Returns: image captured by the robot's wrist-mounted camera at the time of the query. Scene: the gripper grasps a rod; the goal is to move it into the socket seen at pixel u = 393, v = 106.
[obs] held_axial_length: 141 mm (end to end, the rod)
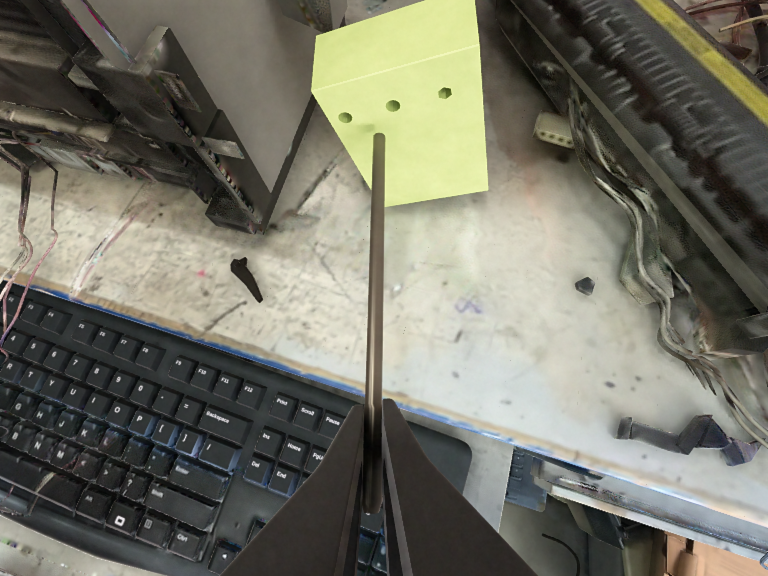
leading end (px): (379,137)
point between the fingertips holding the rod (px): (372,417)
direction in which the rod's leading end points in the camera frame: [0.01, -0.92, 0.38]
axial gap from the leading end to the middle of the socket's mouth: 7.7 mm
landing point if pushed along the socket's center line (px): (379,123)
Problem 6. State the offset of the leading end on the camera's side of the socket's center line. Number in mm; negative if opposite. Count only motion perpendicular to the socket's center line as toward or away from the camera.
-9.6
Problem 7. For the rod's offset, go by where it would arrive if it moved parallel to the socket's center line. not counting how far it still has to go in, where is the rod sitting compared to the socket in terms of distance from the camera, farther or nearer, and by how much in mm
farther, 9.6 mm
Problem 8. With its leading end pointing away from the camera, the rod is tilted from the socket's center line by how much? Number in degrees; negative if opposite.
+4
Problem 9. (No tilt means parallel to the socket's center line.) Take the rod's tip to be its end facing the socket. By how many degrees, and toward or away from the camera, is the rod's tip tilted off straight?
4 degrees, away from the camera.
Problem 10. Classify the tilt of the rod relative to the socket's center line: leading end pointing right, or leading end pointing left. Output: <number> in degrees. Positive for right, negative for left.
0
